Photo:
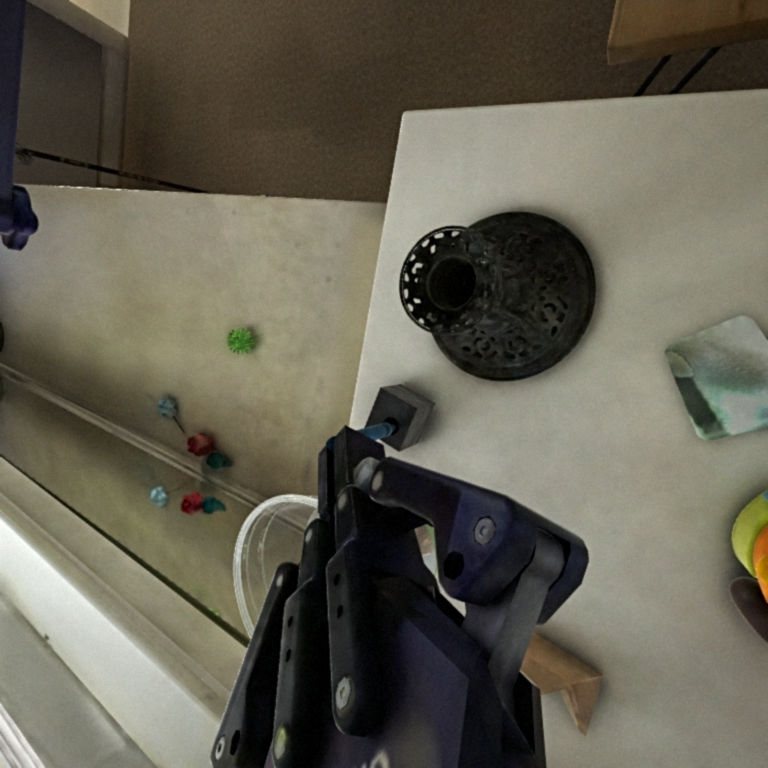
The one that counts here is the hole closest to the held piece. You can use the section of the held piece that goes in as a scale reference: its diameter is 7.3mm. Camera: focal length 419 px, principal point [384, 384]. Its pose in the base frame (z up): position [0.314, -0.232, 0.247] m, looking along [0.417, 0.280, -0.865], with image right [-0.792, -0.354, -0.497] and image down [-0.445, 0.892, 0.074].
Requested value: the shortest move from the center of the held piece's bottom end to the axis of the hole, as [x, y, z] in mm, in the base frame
[1.8, 0.3, 0.0]
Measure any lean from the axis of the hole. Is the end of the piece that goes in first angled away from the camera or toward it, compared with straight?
away
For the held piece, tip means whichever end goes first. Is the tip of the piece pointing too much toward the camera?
No
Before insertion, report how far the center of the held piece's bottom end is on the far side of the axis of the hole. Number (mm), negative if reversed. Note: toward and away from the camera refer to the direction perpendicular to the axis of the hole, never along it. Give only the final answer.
-1.5
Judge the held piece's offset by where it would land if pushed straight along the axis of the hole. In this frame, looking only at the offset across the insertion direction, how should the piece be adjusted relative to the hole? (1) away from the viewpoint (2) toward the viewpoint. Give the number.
1
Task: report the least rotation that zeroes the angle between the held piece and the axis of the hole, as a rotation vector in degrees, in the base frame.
[-8, 8, 0]
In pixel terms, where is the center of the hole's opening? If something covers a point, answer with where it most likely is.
[390, 426]
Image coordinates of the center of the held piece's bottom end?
[392, 427]
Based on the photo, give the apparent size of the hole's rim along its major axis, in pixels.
19 px
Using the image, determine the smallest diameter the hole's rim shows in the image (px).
16 px
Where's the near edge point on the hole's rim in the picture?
[398, 423]
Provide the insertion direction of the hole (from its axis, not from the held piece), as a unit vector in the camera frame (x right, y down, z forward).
[0.50, -0.07, 0.86]
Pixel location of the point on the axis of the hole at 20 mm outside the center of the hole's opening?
[373, 431]
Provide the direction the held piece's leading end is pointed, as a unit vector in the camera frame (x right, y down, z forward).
[0.33, 0.00, 0.94]
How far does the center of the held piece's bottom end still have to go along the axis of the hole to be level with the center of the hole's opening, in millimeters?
0.5 mm
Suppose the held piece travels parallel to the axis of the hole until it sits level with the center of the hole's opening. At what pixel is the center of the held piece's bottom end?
[393, 427]
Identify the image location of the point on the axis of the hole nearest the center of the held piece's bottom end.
[390, 426]
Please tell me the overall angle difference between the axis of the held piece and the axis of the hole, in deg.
11°
